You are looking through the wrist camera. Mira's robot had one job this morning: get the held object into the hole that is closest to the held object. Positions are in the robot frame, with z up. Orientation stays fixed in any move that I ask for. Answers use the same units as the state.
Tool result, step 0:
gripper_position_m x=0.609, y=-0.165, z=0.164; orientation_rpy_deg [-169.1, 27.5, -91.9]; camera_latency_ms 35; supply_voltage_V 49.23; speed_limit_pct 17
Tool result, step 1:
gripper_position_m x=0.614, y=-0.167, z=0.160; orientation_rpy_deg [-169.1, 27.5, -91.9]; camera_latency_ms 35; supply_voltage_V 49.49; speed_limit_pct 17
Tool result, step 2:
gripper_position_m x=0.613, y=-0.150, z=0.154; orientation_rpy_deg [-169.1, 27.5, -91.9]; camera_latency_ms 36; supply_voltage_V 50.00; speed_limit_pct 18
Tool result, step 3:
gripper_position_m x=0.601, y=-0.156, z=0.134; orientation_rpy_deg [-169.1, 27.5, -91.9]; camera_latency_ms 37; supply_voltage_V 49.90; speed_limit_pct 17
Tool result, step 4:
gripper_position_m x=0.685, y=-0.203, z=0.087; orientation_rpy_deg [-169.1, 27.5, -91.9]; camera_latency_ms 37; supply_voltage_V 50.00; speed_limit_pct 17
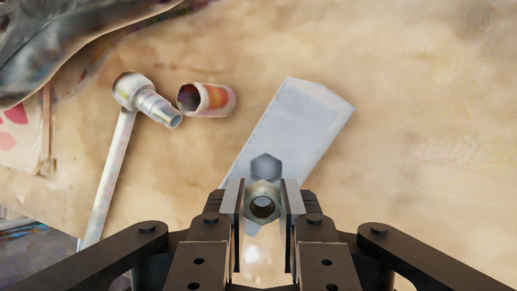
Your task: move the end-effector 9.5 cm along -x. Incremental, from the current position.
x=-0.095, y=0.000, z=0.000
